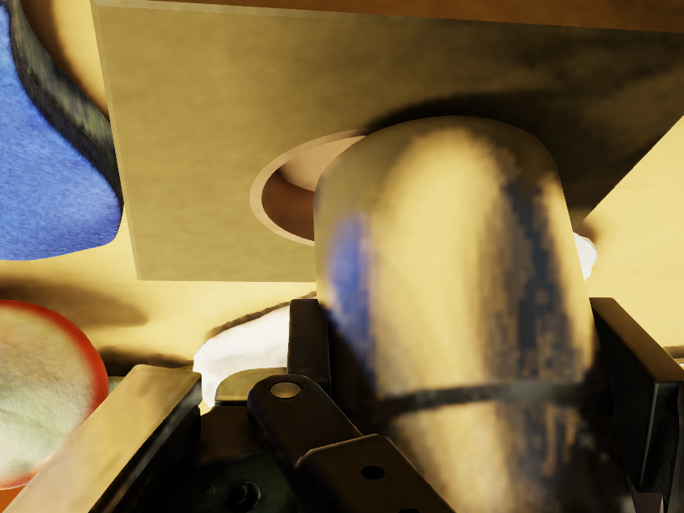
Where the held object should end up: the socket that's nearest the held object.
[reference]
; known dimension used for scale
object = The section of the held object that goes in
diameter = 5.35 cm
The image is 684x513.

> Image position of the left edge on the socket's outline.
[263, 209]

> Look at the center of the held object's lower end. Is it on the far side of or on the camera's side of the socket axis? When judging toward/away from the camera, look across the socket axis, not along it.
camera's side

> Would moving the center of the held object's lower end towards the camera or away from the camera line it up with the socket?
away

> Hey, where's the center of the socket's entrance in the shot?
[377, 197]

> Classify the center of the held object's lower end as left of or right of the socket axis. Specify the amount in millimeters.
right, 12.8 mm

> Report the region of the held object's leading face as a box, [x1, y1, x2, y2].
[322, 110, 542, 225]

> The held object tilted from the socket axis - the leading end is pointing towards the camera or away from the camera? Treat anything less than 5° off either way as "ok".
ok

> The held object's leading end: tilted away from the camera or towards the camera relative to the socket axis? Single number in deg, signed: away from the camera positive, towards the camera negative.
1

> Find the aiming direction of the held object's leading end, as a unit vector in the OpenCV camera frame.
[-0.06, -0.90, 0.44]

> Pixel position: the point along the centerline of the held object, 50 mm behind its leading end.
[460, 395]

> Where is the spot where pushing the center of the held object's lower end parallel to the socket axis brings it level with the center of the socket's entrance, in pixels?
[429, 162]

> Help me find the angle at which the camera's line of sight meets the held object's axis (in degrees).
60°

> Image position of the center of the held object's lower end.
[431, 175]
